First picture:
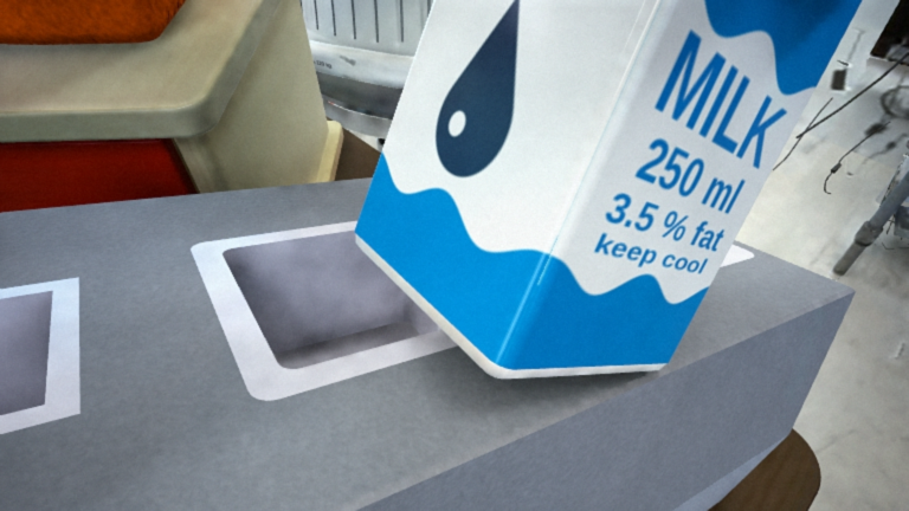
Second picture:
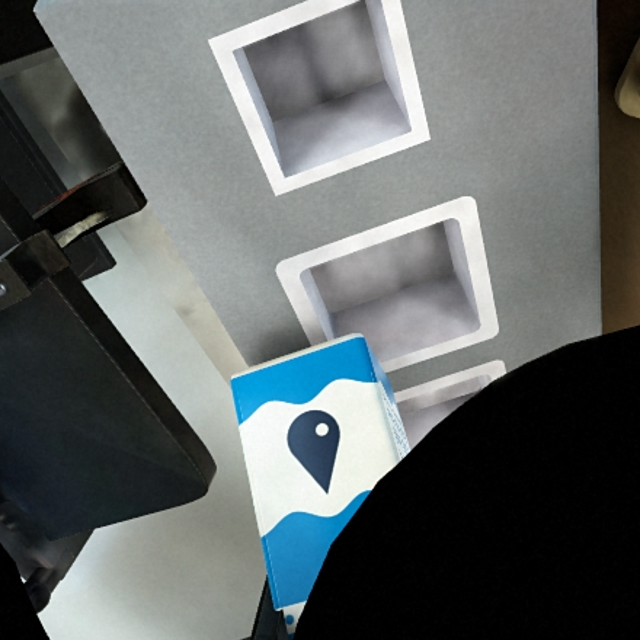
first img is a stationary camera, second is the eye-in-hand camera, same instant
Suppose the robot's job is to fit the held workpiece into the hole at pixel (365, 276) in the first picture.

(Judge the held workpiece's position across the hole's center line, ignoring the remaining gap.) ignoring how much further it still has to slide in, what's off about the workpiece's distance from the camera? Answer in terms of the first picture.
it's too close

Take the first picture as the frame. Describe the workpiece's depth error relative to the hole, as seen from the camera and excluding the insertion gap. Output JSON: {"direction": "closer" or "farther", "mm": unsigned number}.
{"direction": "closer", "mm": 19.9}

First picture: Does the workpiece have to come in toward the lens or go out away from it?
out

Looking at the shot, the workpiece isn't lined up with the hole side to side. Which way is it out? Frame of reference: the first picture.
Right

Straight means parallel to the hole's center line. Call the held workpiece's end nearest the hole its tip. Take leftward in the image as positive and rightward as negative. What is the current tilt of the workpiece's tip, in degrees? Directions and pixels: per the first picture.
16°

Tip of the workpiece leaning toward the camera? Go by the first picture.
Yes
